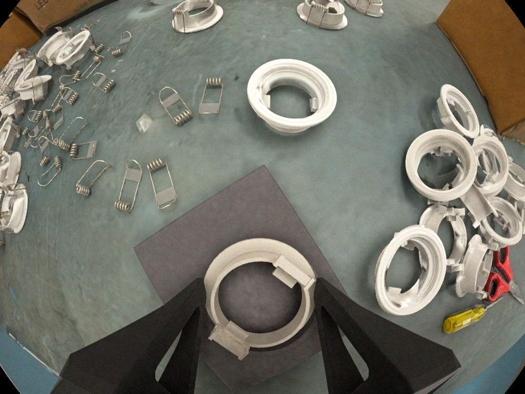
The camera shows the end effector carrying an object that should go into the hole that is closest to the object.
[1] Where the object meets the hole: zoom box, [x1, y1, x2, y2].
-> [150, 184, 360, 394]
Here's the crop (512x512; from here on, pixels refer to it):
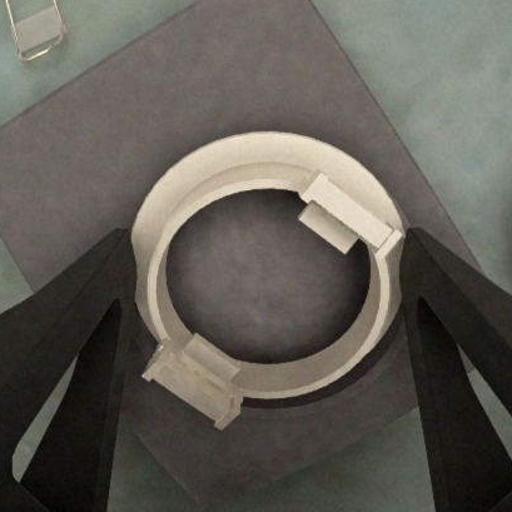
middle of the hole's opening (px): (270, 291)
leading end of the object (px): (268, 269)
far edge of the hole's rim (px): (270, 409)
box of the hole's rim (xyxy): [132, 154, 409, 408]
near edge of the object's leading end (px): (268, 131)
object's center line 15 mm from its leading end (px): (268, 291)
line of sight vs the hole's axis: 18.3°
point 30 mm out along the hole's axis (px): (271, 343)
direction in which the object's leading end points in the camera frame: [-0.01, 0.15, 0.99]
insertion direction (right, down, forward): [-0.01, 0.18, 0.98]
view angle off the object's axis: 17.1°
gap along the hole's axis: 3.0 mm
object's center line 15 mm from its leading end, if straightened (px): (268, 290)
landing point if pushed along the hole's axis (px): (268, 266)
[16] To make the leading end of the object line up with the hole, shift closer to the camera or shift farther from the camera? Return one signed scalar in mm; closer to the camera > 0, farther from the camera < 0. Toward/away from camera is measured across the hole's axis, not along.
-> -6.2
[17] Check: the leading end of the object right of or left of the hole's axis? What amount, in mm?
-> 0.6 mm left
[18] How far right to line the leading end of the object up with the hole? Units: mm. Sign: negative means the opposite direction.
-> 0.6
